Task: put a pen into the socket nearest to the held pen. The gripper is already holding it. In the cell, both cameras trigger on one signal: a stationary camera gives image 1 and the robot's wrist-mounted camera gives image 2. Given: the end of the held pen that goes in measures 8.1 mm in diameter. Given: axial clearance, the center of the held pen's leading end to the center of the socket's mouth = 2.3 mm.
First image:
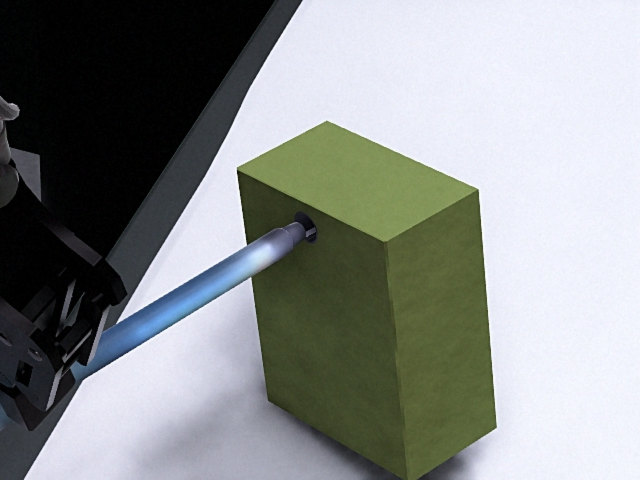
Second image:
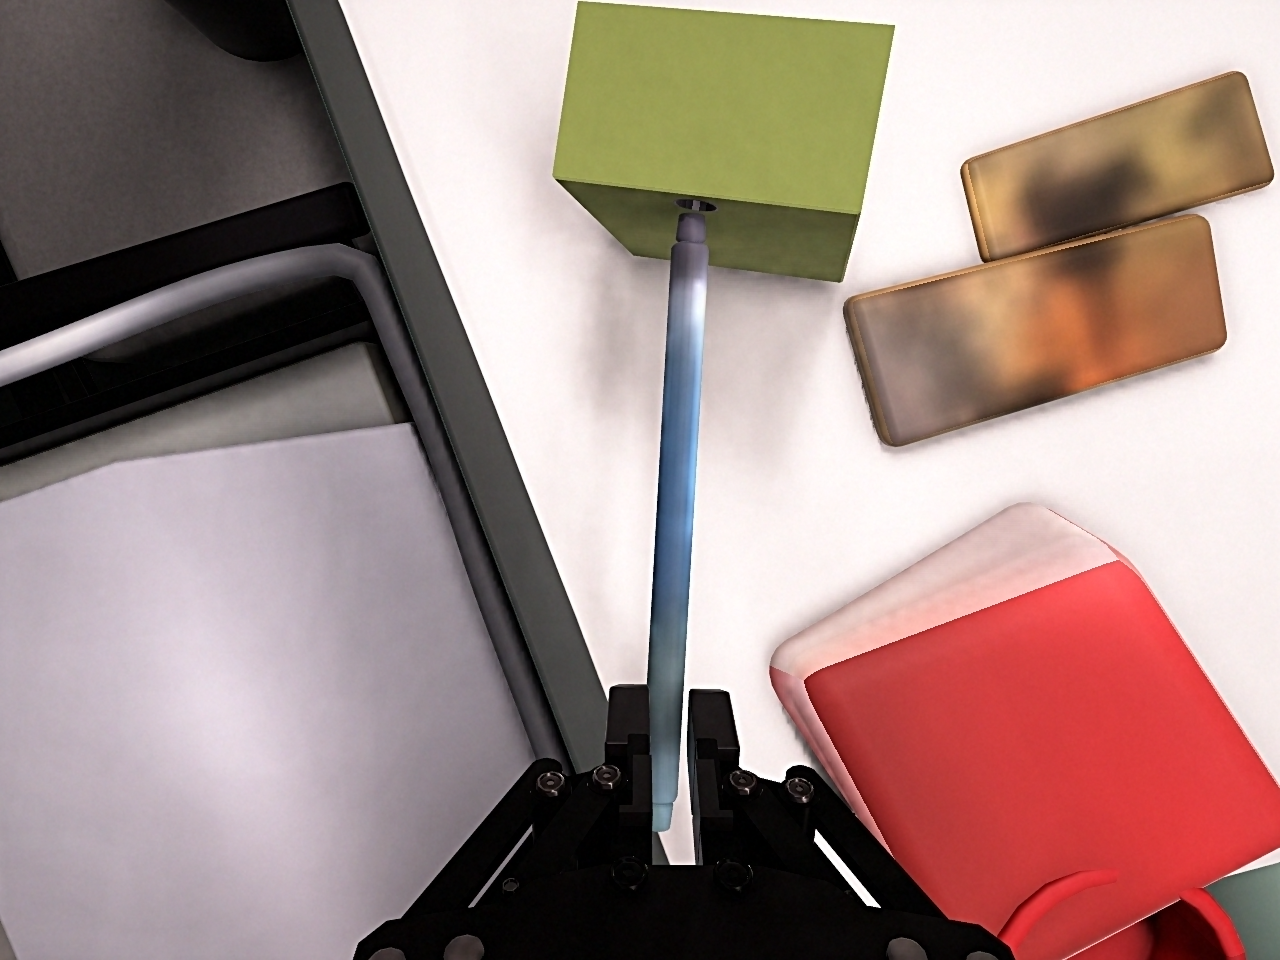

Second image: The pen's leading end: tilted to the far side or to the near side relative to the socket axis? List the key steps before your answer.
If it were straight, the pen would be seen about 78° from end-on
It's seen about 74° from end-on
Its back end leans 78 - 74 = 4° to the near side, so its leading end points to the far side
Answer: far side
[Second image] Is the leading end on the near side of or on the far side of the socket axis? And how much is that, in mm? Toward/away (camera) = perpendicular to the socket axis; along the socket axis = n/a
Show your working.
The second image: leading end at (692, 216), socket at (696, 205)
The first image: leading end at (298, 231), socket at (306, 227)
Let g be the gap along the axis, d the offset away from the second image's camera, and s the offset to the right in the second image
s ≈ -0.5 mm
In the second image it looks 2.3 mm out along the axis: 0.98 g + 0.22 d = 2.3
In the first image it looks -0.2 mm across the axis (down is positive): 0.68 d + 0.73 s = -0.2
Solving: g = 2.3 mm, d = 0.2 mm
Answer: 0.2 mm to the far side
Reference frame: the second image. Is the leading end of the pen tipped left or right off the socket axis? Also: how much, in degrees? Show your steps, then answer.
Leading end at (692, 216)
50 mm back along its center line: (678, 450)
If it were straight, that would be at (654, 447)
The difference has a component of 24.4 px right
At about 4.61 px/mm, that's 24.4 / 4.61 = 5.3 mm
Its back end leans asin(5.3 / 50) = 6° that way, so its leading end points left
Answer: 6 degrees left
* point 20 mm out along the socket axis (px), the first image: (252, 257)
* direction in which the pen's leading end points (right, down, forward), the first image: [0.66, -0.41, 0.63]
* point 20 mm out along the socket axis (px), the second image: (680, 299)
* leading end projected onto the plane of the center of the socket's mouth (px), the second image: (693, 205)
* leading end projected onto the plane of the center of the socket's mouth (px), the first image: (304, 227)
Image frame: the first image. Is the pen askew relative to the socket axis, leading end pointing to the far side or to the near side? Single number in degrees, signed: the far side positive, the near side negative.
7
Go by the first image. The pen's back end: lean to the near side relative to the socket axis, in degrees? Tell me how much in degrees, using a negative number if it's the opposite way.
7
